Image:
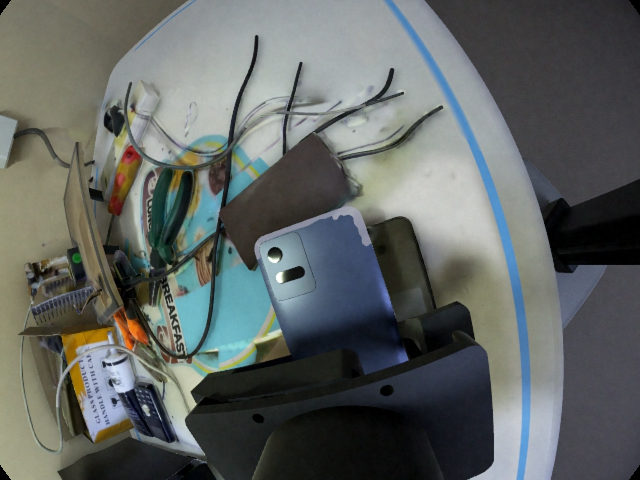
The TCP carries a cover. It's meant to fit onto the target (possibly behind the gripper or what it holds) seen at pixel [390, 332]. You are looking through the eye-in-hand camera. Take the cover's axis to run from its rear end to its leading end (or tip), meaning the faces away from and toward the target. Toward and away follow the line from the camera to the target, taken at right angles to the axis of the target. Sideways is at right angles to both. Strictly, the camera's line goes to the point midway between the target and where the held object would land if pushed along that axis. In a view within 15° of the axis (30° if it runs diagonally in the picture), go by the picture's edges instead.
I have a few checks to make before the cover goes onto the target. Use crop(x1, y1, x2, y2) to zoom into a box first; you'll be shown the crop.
crop(190, 130, 530, 470)
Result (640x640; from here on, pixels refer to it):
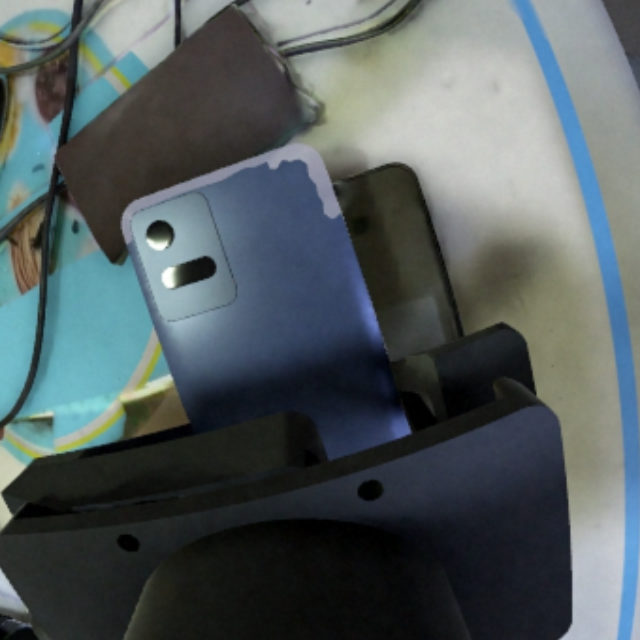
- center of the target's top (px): (377, 380)
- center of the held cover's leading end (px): (290, 401)
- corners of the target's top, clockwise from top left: (232, 214), (412, 153), (507, 527), (332, 562)
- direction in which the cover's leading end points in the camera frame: [0.12, 0.04, 0.99]
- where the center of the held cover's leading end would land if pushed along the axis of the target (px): (312, 373)
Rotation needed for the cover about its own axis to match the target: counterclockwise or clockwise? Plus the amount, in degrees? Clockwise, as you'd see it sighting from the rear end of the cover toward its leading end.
1.8° clockwise
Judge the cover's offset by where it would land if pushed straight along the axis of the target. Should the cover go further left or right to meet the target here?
right
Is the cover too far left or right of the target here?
left
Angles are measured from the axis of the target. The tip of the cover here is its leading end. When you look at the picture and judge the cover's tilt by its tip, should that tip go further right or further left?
The tip should go further right.
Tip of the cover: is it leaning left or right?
Left.
